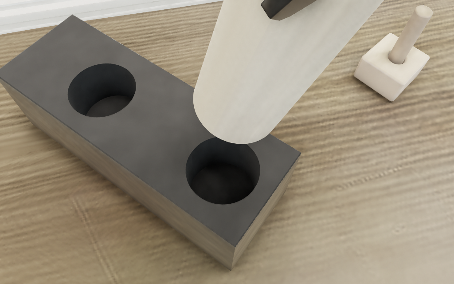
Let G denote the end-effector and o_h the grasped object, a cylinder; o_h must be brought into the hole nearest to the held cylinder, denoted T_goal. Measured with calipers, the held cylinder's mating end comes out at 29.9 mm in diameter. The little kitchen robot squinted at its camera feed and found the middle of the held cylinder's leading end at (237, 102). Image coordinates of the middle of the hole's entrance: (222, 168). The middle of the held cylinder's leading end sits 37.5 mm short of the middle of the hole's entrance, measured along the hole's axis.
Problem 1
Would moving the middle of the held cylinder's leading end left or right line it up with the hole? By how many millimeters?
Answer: left, 3.6 mm
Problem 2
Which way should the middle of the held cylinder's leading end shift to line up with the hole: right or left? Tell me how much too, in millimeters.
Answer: left, 3.6 mm
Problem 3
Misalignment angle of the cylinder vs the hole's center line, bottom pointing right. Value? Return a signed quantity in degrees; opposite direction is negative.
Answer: -12
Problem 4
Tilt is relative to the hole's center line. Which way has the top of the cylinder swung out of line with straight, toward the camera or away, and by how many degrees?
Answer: Toward the camera, 7°
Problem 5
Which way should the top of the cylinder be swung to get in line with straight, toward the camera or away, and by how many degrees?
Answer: Away from the camera, 7°
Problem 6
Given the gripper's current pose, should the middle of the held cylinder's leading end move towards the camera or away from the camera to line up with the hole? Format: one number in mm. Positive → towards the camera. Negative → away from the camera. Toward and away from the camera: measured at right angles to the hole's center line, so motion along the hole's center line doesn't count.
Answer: 6.5
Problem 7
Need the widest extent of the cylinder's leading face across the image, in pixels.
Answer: 89 px
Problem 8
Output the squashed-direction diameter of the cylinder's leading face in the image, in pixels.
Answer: 76 px
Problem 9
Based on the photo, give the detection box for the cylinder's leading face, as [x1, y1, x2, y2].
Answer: [193, 64, 279, 144]
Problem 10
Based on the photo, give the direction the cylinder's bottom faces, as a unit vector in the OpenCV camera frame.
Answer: [-0.23, 0.36, 0.90]
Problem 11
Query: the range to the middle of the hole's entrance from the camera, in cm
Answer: 15.7 cm
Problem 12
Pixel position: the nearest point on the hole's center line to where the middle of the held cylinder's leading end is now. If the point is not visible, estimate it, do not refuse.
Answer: (225, 118)
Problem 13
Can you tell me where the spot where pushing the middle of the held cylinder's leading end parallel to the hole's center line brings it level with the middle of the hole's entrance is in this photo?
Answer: (232, 155)
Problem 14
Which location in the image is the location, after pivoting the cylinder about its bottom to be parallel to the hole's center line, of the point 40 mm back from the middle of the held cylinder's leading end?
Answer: (245, 5)
